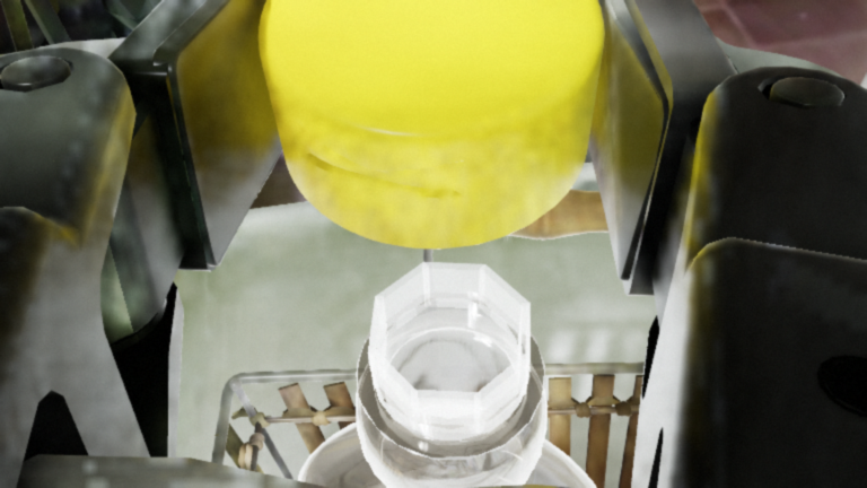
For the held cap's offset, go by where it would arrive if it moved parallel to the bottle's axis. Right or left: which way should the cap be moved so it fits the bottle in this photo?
right

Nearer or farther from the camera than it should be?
nearer

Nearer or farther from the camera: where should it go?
farther
